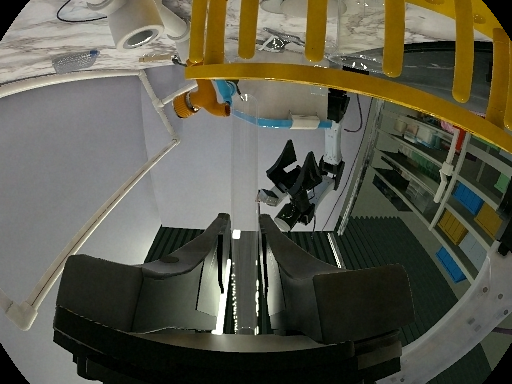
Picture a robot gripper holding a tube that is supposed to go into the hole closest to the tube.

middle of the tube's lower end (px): (245, 94)
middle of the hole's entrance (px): (237, 78)
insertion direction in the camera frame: [0.06, -0.87, -0.49]
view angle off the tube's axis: 67 deg
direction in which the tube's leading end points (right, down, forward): [0.00, -1.00, -0.07]
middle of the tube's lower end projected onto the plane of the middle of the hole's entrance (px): (246, 78)
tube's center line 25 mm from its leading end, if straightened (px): (243, 126)
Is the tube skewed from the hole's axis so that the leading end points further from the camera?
yes
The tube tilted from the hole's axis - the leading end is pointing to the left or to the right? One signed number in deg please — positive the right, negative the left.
-1
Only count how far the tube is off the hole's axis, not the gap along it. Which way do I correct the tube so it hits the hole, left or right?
left
